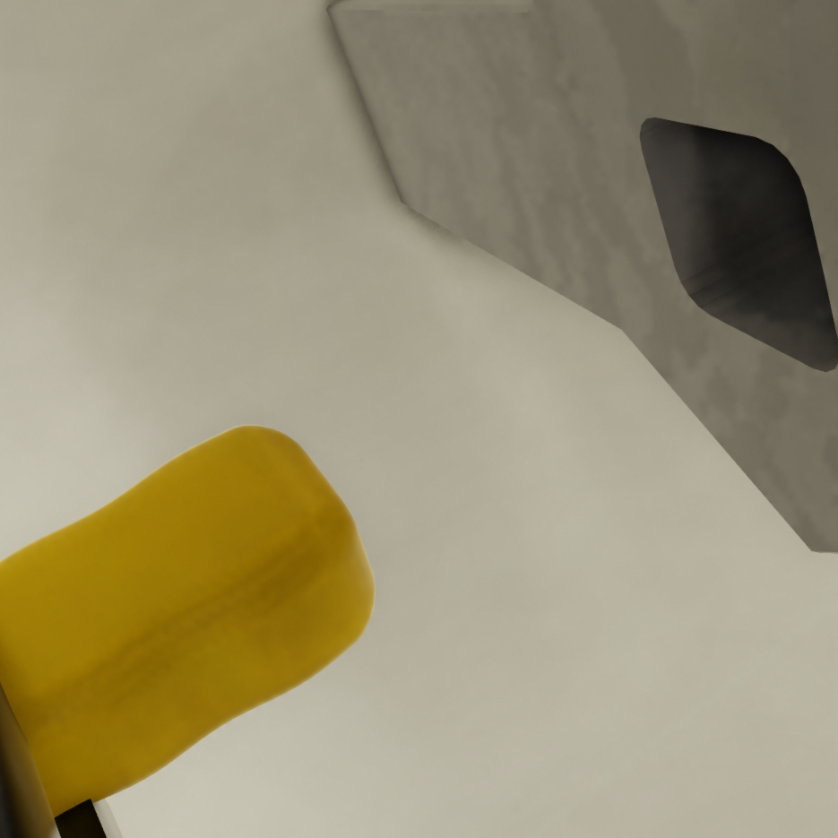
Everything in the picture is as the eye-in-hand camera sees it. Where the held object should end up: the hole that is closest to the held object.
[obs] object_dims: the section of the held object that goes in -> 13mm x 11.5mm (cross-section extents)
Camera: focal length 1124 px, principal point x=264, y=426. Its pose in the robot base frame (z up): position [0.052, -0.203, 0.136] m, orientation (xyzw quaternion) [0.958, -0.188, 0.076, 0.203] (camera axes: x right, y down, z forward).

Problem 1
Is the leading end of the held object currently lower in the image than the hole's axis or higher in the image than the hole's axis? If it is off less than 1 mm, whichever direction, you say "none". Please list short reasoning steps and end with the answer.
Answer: Leading end at x=338, y=505, hole at x=732, y=239
Gap along the axis ≈ 29.4 mm
Pushed straight in, it lands at x=761, y=285
Its miss has a component of 54.5 px down in the image
Scale that way ≈ 16.24 px/mm
Offset = 54.5 / 16.24 = 3.4 mm
Answer: lower
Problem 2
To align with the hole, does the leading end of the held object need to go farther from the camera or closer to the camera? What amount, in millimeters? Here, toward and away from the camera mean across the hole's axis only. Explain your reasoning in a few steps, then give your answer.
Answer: Leading end at x=338, y=505, hole at x=732, y=239
Gap along the axis ≈ 29.4 mm
Pushed straight in, it lands at x=761, y=285
Its miss has a component of 3.0 px closer to the camera
Scale that way ≈ 7.83 px/mm
Offset = 3.0 / 7.83 = 0.4 mm
Answer: 0.4 mm farther
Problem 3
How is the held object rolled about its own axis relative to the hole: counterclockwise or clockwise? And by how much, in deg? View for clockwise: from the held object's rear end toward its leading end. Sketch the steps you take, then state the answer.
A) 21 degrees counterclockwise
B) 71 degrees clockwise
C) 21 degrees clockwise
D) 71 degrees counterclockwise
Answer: Across its leading end, its midline runs from x=298, y=452 to x=382, y=565
Matched to the hole, that would run from x=308, y=473 to x=372, y=542
So it's rolled about 21° clockwise
Answer: C
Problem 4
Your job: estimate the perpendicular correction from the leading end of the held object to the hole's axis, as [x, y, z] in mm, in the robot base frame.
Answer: [-0.2, 2.7, -1.9]
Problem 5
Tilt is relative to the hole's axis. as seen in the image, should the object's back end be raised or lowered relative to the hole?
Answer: it should be raised.
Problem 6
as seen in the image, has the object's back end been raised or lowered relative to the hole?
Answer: it's been lowered.
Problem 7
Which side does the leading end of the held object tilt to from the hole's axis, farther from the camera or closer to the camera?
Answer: farther
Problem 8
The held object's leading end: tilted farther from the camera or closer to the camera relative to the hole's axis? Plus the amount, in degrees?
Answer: 4 degrees farther
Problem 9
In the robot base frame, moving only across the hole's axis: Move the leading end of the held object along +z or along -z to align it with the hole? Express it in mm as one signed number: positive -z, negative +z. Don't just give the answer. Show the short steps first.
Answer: Move down in the image ≈ -3.4 mm, along [0.07, -0.87, 0.48]
Move farther from the camera ≈ 0.4 mm, along [0.04, -0.48, -0.88]
z: -3.4 × 0.48 + 0.4 × -0.88 = -2.0 mm
Answer: 2.0
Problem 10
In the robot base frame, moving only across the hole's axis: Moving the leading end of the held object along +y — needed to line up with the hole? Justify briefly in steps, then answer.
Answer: Move down in the image ≈ -3.4 mm, along [0.07, -0.87, 0.48]
Move farther from the camera ≈ 0.4 mm, along [0.04, -0.48, -0.88]
y: -3.4 × -0.87 + 0.4 × -0.48 = 2.8 mm
Answer: yes
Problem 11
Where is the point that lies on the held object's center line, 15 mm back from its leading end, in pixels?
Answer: x=121, y=634
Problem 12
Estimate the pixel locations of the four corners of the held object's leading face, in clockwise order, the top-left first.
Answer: x=276, y=400, x=363, y=514, x=399, y=611, x=317, y=499
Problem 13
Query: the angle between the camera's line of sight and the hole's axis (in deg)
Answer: 64
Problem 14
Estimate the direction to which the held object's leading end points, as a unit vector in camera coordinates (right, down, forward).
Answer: [0.86, -0.50, 0.11]
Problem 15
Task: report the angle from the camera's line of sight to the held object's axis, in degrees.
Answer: 82
